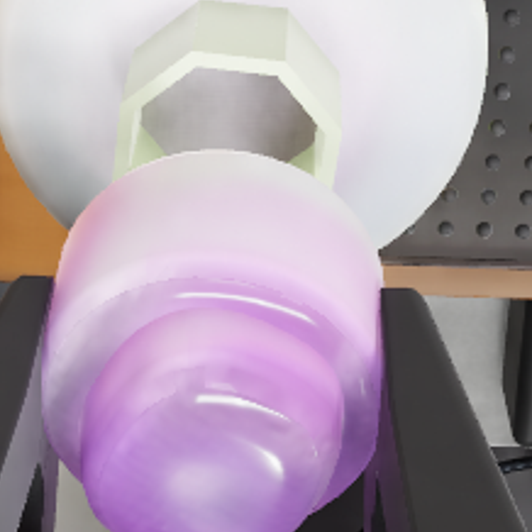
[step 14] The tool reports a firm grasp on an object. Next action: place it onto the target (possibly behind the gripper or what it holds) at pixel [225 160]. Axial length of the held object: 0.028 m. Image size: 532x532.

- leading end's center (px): (219, 283)
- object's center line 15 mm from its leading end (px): (209, 392)
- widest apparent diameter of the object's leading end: 324 px
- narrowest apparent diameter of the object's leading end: 263 px
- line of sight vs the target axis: 25 degrees
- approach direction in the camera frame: [0.13, -0.49, 0.86]
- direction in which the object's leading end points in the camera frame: [0.14, -0.58, 0.80]
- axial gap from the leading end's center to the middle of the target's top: 19.6 mm
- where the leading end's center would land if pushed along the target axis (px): (227, 185)
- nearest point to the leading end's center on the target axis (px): (217, 256)
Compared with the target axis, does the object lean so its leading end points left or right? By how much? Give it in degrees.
0 degrees
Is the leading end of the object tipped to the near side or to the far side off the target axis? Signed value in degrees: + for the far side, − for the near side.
-6
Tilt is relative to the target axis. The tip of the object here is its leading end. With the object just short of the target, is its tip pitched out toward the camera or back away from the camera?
Out toward the camera
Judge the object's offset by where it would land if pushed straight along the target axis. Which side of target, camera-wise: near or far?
Far.
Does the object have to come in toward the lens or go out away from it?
in
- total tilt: 6 degrees
